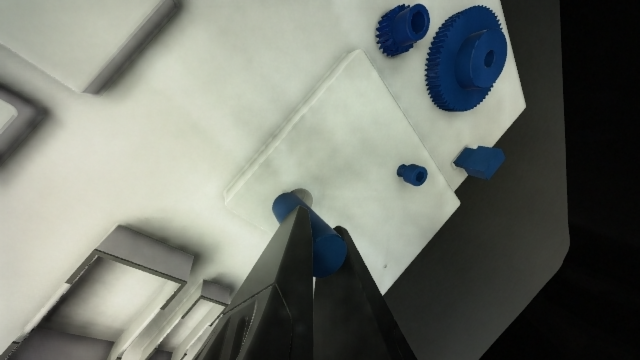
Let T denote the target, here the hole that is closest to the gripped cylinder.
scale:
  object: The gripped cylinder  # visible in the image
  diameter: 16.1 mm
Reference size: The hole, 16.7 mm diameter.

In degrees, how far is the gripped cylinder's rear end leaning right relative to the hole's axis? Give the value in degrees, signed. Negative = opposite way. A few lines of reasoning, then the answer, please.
Leading end at x=286, y=206
30 mm back along its center line: x=306, y=231
If it were straight, that would be at x=303, y=236
The difference has a component of 3.3 px right
At about 2.37 px/mm, that's 3.3 / 2.37 = 1.4 mm
Its rear end leans asin(1.4 / 30) = 3° that way, so its leading end points left
=> 3
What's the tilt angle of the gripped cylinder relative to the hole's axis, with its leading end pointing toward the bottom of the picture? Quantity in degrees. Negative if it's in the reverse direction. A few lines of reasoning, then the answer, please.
Leading end at x=286, y=206
30 mm back along its center line: x=306, y=231
If it were straight, that would be at x=303, y=236
The difference has a component of 4.3 px toward the top of the picture
At about 2.08 px/mm, that's 4.3 / 2.08 = 2.1 mm
Its rear end leans asin(2.1 / 30) = 4° that way, so its leading end points toward the bottom of the picture
=> 4
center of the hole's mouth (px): x=298, y=202
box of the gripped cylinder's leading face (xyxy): [271, 191, 300, 220]
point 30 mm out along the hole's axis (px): x=318, y=229
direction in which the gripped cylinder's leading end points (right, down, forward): [-0.41, -0.23, 0.88]
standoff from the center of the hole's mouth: 2.8 mm
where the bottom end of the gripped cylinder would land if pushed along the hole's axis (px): x=285, y=204
